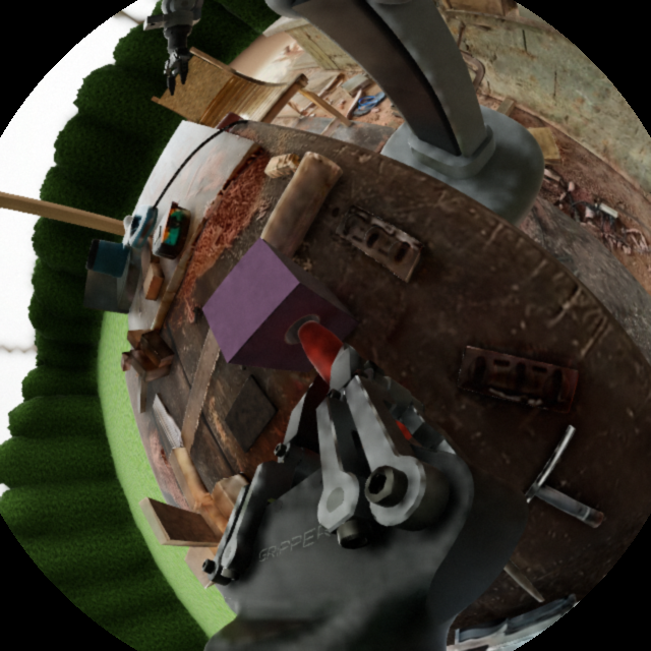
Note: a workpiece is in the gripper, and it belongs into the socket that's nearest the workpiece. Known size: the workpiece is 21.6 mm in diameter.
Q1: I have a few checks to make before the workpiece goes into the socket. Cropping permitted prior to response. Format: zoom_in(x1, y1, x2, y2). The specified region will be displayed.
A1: zoom_in(230, 280, 340, 390)
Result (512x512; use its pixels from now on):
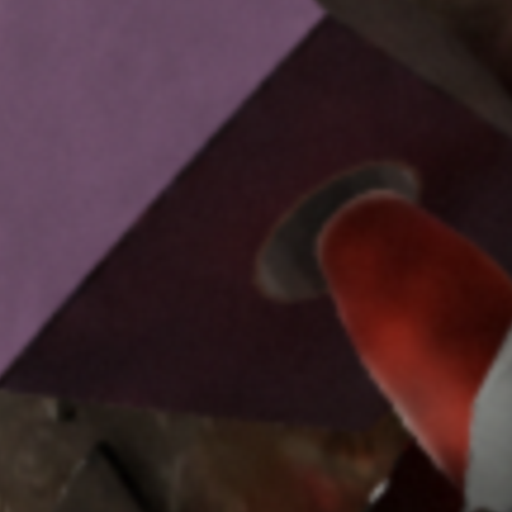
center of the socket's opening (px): (340, 233)
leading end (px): (360, 228)
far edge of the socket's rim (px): (366, 266)
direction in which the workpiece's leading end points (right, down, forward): [-0.57, -0.65, 0.50]
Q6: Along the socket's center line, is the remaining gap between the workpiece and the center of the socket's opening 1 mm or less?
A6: yes
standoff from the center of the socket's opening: 0 mm
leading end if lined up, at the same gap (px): (342, 236)
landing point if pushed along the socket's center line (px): (358, 226)
